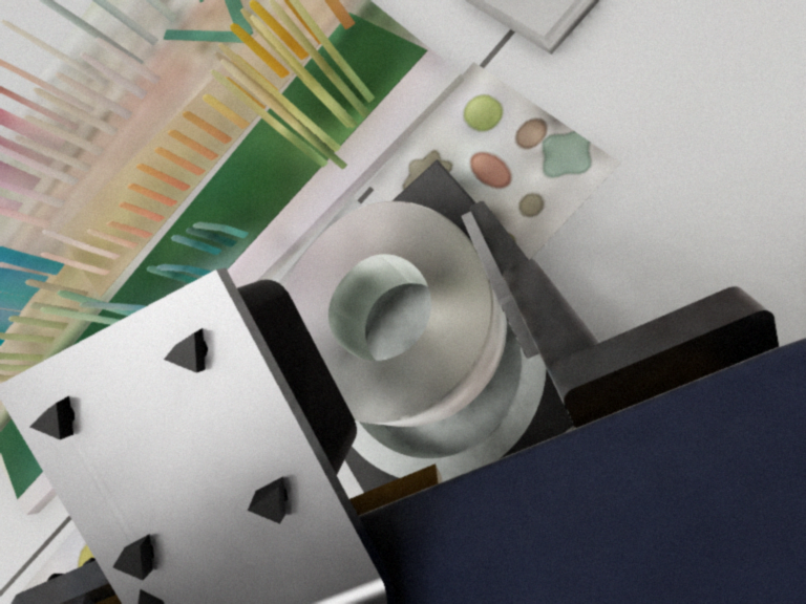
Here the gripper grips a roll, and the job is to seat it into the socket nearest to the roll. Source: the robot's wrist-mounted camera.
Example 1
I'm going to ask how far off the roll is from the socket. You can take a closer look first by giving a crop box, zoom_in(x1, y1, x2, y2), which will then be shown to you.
zoom_in(210, 104, 710, 604)
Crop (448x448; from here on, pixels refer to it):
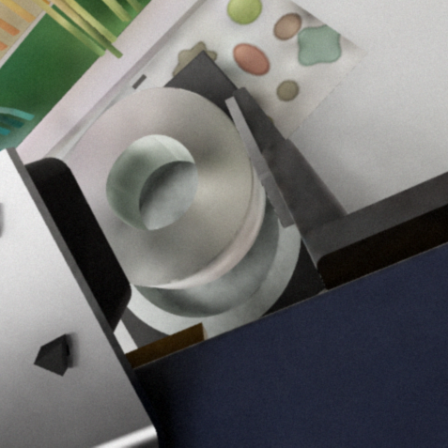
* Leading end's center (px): (177, 200)
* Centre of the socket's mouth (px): (192, 229)
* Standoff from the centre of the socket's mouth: 8.8 mm
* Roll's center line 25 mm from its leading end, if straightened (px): (149, 190)
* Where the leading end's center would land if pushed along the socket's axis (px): (186, 203)
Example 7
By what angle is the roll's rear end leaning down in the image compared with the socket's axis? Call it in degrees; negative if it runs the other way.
-5
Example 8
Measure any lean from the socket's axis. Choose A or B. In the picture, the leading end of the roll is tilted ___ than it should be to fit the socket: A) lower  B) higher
A
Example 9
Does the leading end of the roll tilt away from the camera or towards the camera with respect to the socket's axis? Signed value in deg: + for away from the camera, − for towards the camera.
3
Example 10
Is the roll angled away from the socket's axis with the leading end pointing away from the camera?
Yes
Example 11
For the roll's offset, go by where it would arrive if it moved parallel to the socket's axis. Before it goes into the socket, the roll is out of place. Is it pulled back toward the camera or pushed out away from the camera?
Pushed out
